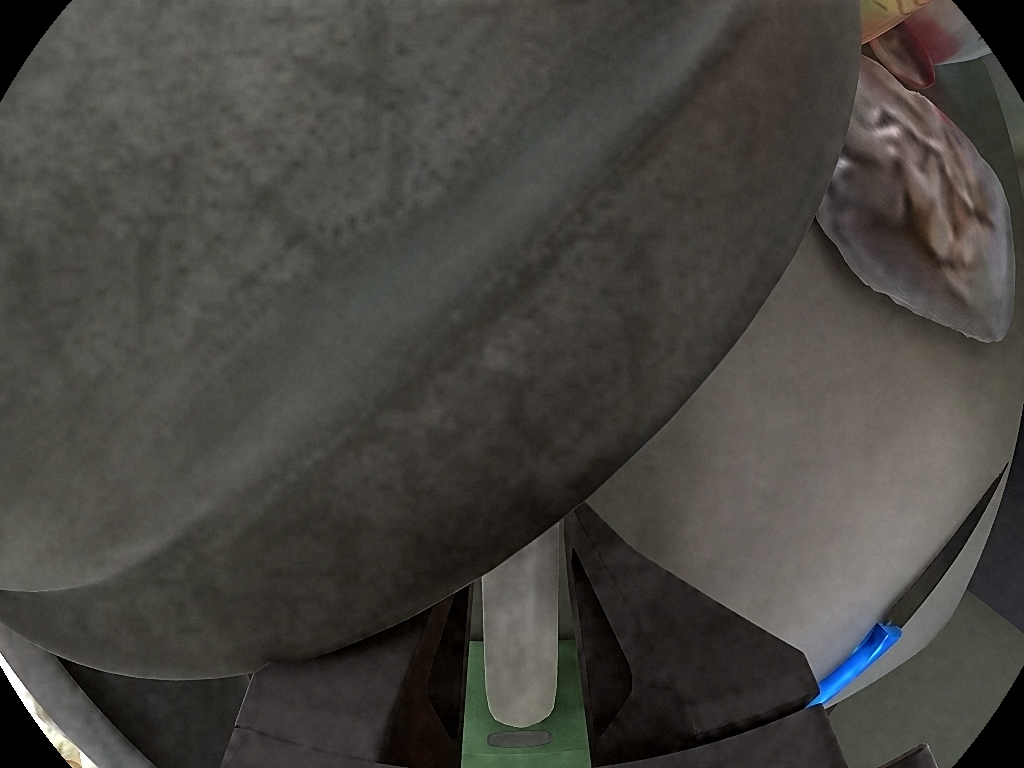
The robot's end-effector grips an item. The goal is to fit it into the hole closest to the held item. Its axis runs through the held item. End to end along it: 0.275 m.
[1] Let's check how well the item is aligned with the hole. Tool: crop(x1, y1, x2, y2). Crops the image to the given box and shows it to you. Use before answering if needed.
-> crop(430, 568, 630, 768)
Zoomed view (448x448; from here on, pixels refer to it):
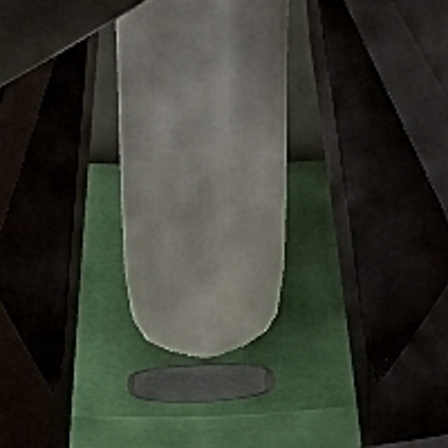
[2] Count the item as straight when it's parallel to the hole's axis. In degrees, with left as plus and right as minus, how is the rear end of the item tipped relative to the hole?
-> +3°
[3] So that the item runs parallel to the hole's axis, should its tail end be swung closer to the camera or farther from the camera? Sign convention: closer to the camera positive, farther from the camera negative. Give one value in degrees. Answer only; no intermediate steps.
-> -1
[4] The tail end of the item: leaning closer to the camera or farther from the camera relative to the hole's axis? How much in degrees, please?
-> Closer, 1°
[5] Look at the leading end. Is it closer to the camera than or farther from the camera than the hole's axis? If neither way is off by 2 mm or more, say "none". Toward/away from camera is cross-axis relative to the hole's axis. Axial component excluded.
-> none
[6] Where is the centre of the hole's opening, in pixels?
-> (201,383)
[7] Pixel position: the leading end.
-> (205,340)
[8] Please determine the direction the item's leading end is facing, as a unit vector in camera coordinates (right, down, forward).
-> [0.02, 0.98, 0.19]
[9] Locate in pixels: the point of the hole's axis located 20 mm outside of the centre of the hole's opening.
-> (206,335)
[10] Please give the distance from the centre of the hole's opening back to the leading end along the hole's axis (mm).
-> 18.3 mm
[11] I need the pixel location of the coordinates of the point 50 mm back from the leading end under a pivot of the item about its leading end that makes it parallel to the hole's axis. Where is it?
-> (222,174)
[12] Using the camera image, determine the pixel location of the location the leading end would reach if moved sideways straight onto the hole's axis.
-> (206,339)
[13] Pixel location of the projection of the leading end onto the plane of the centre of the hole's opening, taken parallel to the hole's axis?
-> (200,384)
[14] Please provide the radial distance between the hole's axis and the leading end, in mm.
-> 0.3 mm
